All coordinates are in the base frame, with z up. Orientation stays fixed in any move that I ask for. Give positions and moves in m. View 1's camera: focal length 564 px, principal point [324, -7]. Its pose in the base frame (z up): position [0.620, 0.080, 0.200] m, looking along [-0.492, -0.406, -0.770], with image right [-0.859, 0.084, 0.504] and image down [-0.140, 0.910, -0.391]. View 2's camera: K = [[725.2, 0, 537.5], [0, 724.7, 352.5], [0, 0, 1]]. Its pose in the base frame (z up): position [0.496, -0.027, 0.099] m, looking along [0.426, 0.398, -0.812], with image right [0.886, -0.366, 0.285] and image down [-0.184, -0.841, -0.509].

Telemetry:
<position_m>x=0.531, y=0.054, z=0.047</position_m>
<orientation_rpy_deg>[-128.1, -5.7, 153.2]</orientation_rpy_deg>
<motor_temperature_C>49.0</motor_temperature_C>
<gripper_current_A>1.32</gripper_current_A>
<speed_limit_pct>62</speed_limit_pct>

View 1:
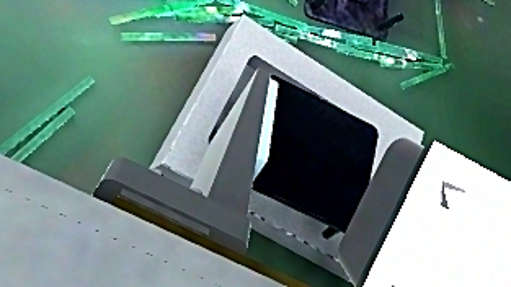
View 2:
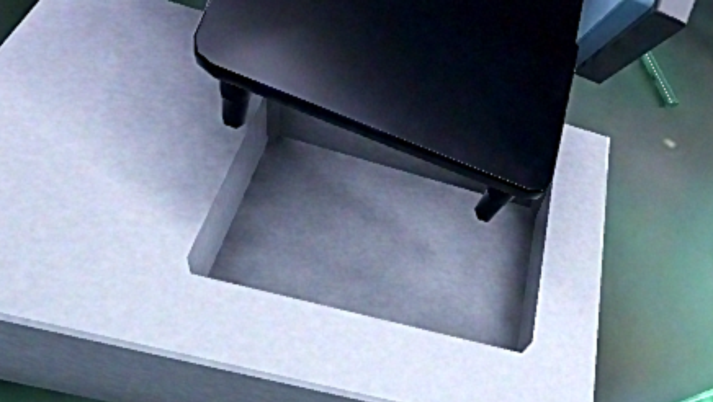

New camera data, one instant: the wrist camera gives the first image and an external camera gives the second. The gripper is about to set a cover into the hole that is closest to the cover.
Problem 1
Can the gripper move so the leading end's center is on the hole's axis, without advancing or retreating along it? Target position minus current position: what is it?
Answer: x=-0.003, y=-0.016, z=0.000
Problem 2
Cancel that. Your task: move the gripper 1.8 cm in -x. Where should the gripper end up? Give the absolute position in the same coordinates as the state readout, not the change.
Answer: x=0.513, y=0.054, z=0.047
